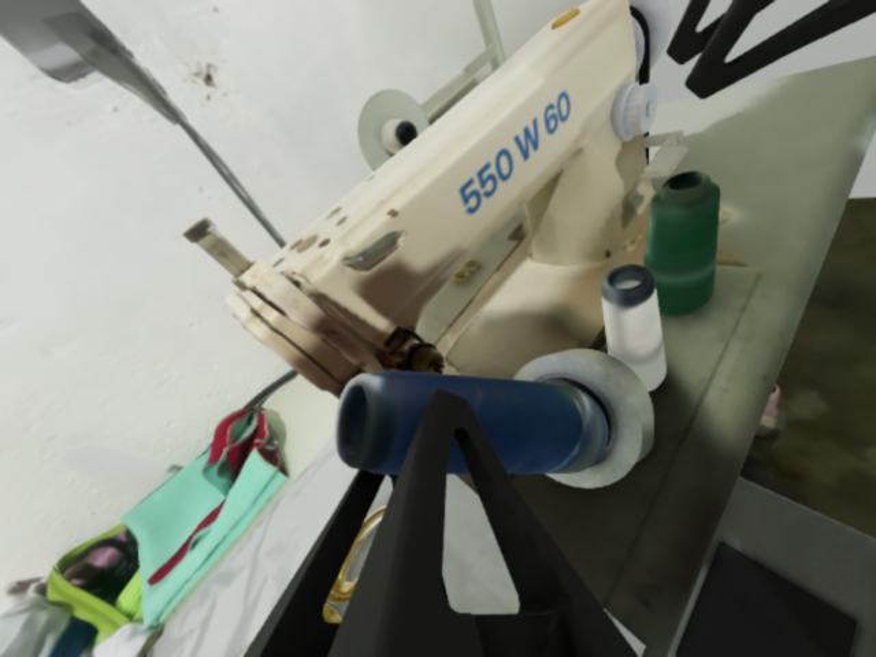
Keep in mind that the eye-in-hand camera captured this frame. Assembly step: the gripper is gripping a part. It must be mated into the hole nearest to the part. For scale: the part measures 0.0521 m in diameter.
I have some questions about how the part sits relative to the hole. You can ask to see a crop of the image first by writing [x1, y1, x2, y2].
[290, 257, 690, 657]
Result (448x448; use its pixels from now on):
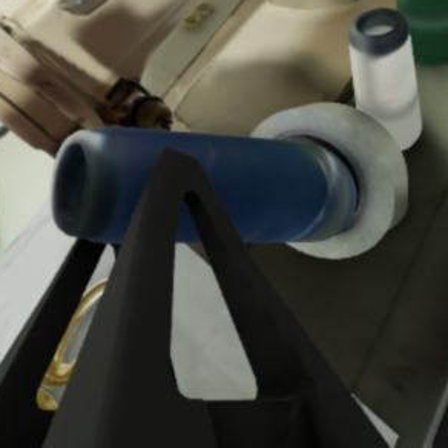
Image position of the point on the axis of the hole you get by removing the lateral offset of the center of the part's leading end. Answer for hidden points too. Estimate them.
(302, 185)
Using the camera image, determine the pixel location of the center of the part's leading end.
(313, 189)
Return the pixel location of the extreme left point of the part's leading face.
(278, 180)
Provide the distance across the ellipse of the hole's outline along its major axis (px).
106
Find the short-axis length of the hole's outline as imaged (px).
85
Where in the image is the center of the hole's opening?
(306, 182)
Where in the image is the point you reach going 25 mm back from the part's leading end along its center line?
(289, 189)
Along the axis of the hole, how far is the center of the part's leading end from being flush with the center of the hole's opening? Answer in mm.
7.3 mm
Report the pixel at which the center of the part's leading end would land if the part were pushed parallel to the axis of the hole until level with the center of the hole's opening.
(318, 186)
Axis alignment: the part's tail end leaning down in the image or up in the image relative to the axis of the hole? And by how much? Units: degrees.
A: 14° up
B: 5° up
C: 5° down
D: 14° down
A
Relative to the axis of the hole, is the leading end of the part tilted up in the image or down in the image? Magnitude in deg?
14° down
